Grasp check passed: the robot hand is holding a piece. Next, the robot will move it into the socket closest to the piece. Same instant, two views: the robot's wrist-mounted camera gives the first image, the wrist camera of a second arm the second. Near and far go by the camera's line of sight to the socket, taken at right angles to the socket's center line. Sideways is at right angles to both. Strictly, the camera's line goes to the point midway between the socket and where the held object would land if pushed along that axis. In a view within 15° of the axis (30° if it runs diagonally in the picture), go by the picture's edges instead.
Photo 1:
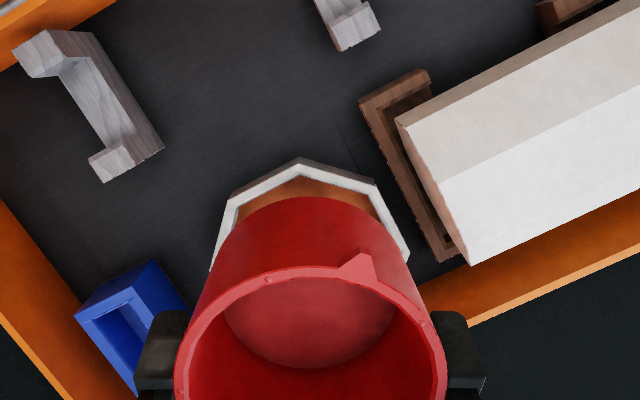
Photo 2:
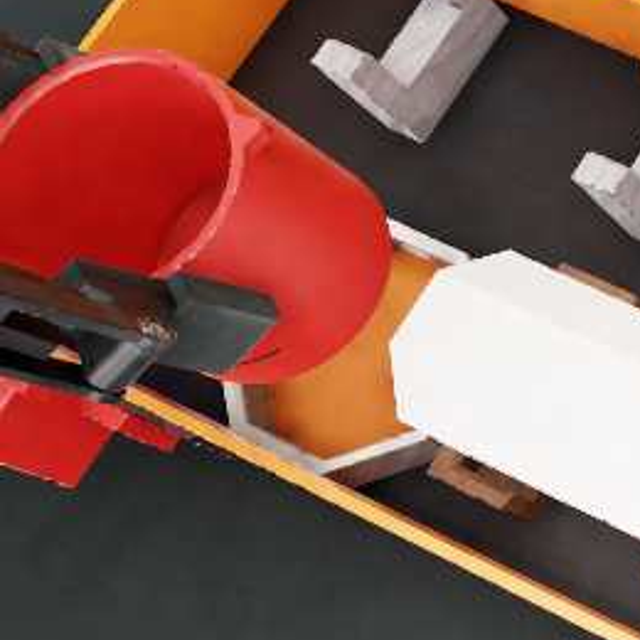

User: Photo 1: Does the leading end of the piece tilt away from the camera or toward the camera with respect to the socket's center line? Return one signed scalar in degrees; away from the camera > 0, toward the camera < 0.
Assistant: -1

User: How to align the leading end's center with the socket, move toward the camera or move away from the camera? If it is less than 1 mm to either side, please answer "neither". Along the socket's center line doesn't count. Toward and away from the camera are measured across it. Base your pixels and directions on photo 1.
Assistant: away

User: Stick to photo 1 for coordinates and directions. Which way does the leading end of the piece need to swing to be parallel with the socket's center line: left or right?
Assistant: right

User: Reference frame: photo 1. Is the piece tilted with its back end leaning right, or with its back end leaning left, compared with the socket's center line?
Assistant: right

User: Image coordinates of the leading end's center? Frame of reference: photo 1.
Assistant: (309, 288)

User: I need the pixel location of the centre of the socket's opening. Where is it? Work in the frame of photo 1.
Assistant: (309, 262)

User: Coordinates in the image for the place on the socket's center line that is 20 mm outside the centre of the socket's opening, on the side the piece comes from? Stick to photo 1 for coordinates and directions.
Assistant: (308, 289)

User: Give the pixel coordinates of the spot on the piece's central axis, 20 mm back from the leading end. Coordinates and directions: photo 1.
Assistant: (310, 328)

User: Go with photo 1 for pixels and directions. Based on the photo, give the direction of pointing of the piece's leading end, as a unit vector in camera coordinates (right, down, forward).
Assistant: [-0.03, -0.32, 0.95]

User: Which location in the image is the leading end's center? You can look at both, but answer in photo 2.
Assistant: (274, 270)

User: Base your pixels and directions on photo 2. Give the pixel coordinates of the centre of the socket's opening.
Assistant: (348, 341)

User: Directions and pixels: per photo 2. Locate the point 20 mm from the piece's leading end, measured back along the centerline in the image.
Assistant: (199, 227)

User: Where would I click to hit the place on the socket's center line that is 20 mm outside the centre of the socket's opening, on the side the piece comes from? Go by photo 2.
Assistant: (286, 305)

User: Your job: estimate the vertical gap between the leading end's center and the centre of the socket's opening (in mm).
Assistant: 31

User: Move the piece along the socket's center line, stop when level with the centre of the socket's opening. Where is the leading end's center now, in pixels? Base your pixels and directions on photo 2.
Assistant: (371, 329)

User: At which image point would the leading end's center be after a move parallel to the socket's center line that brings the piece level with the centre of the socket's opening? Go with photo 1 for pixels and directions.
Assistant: (311, 246)

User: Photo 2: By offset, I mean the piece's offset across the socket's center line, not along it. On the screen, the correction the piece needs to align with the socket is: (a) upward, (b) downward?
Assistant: (b) downward

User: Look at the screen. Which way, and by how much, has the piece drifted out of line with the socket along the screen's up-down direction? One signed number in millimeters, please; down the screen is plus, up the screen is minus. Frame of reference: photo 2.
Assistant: -5 mm

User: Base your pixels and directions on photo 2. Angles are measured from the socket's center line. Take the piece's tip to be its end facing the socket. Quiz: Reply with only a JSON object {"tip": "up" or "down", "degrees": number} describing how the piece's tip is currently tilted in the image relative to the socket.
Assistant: {"tip": "up", "degrees": 2}

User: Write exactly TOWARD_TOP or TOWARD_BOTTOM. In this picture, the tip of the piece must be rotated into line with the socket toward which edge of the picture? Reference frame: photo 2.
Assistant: TOWARD_BOTTOM

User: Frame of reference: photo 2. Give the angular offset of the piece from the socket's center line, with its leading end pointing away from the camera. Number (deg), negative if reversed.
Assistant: 1
